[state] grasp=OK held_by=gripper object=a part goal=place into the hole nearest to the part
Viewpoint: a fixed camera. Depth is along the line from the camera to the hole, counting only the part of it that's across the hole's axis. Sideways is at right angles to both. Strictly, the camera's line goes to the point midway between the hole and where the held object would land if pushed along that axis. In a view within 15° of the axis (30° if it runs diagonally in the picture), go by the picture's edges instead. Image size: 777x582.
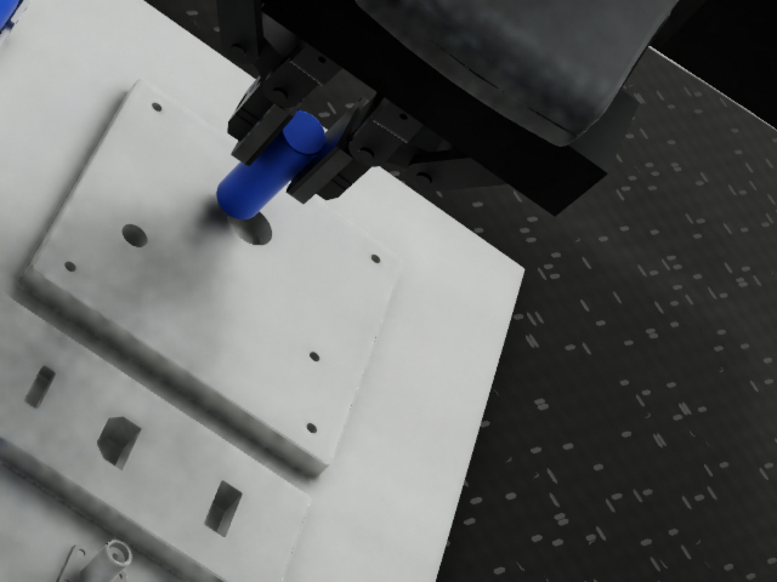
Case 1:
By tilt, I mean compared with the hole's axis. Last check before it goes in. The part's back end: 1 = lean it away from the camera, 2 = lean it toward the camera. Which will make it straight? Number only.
1
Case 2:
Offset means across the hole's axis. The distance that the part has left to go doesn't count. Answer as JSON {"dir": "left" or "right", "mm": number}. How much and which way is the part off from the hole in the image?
{"dir": "left", "mm": 8}
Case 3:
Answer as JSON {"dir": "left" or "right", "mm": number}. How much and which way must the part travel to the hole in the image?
{"dir": "right", "mm": 8}
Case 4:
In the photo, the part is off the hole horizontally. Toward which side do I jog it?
The right side
